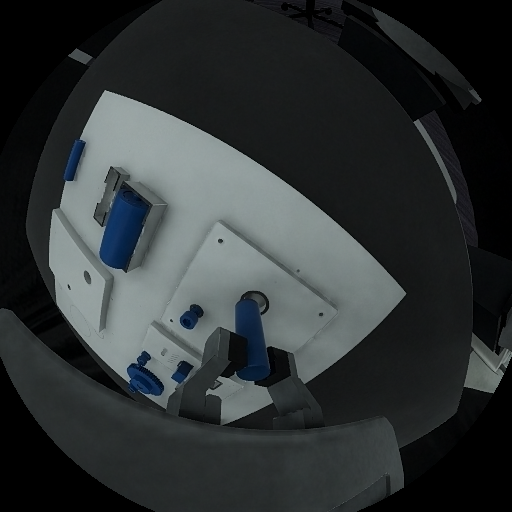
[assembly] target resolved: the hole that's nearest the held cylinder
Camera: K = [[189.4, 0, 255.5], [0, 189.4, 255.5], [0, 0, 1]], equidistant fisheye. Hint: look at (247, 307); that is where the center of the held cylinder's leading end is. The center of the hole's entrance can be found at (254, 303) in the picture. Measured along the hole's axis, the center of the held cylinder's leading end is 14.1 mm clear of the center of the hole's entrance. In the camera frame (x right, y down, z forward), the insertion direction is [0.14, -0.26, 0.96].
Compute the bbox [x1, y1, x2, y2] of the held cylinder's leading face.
[234, 297, 259, 316]

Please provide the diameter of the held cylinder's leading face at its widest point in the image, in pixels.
24 px

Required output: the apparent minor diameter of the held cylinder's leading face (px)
18 px

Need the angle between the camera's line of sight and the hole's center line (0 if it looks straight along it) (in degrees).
31°

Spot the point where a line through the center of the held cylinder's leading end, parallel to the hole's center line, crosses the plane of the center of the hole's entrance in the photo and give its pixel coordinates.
(250, 297)

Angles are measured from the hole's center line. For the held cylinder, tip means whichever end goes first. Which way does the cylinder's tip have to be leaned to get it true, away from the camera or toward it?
Away

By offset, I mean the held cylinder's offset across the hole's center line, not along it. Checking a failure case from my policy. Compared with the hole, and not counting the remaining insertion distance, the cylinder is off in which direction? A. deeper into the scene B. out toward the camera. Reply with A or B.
B

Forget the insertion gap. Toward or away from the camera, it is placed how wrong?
Too much toward the camera

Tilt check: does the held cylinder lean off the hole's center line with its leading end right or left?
left

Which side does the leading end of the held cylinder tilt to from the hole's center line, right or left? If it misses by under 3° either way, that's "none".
left
